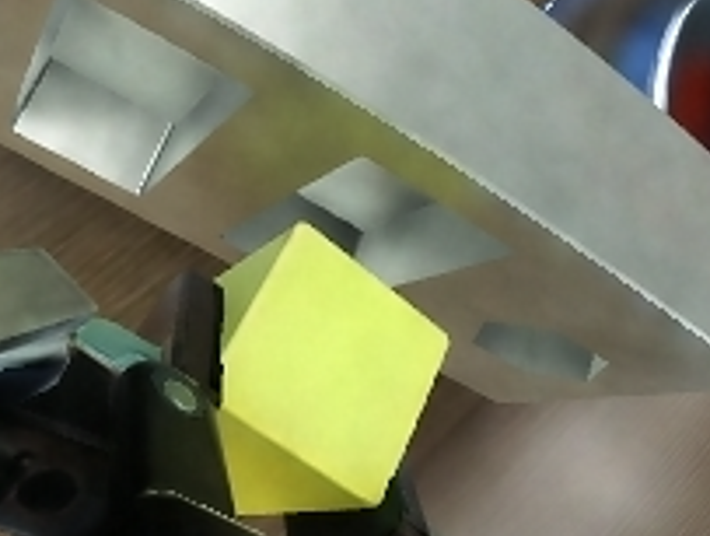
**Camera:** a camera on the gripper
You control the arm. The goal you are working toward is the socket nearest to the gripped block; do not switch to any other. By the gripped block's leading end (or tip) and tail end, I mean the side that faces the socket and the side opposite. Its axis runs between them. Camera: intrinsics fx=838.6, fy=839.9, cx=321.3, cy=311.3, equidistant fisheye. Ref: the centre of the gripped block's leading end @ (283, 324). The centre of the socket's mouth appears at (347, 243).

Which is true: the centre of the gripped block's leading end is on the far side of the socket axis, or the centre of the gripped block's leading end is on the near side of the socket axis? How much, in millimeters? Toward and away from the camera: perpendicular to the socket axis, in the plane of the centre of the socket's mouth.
near side, 0.9 mm
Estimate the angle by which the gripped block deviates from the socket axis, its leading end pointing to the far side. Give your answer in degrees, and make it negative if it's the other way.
11
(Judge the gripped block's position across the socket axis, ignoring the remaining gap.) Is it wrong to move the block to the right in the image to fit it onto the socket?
No
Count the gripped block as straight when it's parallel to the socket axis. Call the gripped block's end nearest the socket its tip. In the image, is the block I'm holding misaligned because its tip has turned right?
Yes
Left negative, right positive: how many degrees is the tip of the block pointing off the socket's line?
6°
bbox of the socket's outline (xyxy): [216, 154, 518, 301]
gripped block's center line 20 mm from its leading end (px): (231, 421)
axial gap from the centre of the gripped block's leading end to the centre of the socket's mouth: 18.7 mm
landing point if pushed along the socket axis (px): (319, 230)
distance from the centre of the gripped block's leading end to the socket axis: 5.6 mm
